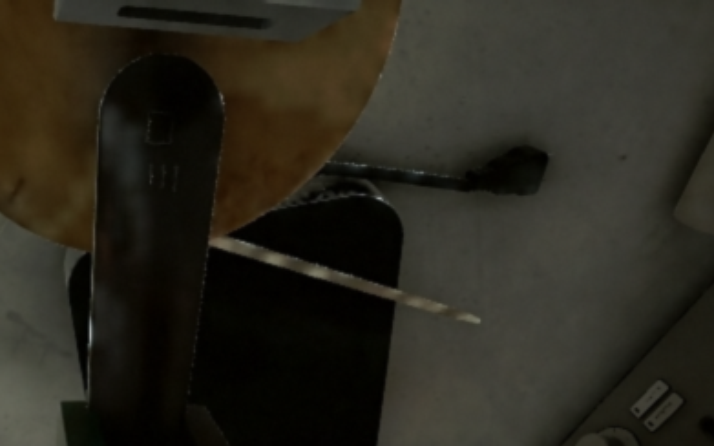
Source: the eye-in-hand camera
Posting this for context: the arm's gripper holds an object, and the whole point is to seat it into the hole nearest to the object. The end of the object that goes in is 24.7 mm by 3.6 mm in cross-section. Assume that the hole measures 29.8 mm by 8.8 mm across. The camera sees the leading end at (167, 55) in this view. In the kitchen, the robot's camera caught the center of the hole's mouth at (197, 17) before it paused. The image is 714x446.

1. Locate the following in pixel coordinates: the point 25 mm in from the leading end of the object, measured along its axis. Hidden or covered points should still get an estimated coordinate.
(155, 189)
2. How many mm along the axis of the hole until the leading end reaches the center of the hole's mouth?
6 mm
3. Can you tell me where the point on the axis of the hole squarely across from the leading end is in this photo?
(192, 54)
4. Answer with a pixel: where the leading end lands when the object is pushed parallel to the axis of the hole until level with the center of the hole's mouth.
(171, 19)
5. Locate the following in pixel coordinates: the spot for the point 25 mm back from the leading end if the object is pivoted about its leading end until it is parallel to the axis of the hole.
(152, 191)
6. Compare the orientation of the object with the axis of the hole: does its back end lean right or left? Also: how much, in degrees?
1 deg right
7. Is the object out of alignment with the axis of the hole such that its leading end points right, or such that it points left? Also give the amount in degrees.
1 deg left
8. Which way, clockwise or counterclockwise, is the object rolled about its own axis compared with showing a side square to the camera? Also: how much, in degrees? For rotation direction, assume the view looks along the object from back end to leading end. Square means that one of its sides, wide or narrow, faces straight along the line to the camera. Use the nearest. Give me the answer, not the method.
11 deg clockwise
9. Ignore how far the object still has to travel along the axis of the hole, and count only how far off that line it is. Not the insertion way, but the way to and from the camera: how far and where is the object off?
2 mm too far from the camera
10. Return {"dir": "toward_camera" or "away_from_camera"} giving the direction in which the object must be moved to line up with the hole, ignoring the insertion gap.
{"dir": "toward_camera"}
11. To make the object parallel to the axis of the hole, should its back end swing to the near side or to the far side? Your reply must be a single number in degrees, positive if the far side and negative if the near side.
+7
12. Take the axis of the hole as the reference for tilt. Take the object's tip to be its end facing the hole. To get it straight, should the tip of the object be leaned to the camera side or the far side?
Lean it 7° to the camera side.
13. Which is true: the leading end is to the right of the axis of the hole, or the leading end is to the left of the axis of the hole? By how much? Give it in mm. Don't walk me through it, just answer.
5 mm left
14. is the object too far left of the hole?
yes
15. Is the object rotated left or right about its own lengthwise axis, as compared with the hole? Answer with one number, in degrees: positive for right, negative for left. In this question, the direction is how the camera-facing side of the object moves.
0
